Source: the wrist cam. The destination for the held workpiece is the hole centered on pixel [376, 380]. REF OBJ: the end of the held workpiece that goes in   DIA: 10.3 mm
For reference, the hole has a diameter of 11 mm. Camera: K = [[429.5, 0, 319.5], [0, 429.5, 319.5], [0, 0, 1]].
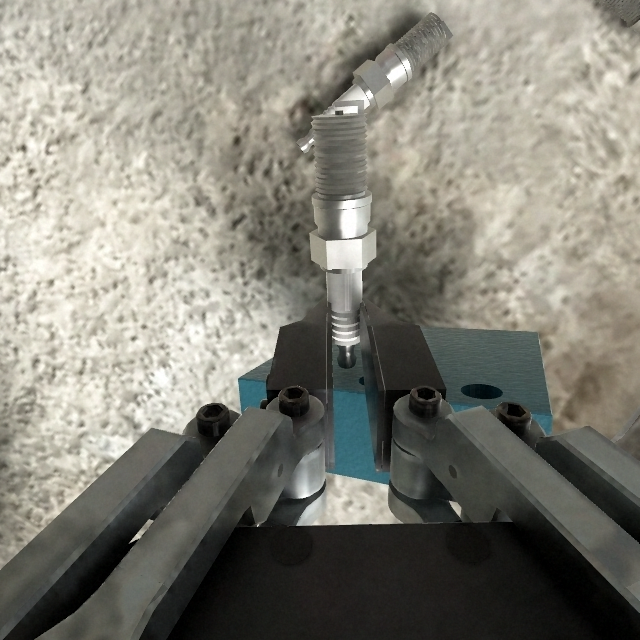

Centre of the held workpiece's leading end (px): [346, 363]
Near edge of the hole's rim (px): [377, 387]
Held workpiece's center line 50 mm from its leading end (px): [342, 209]
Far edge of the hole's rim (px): [375, 374]
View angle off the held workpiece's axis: 56 deg
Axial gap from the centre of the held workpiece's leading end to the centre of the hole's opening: 3.2 mm
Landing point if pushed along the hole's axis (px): [347, 373]
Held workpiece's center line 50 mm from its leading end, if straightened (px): [340, 204]

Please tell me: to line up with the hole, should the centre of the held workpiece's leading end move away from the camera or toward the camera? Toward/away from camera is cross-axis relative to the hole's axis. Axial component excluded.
Toward

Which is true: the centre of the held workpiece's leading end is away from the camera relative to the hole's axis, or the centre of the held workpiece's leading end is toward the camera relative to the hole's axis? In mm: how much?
Away, 7.3 mm

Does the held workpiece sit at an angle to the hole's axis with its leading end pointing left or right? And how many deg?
Left, 1 deg

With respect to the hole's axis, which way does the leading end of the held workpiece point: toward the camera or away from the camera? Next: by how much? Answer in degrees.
Away, 15 deg

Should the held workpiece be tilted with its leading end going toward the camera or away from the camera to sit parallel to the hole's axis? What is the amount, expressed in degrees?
Toward, 15 deg
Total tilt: 15 deg
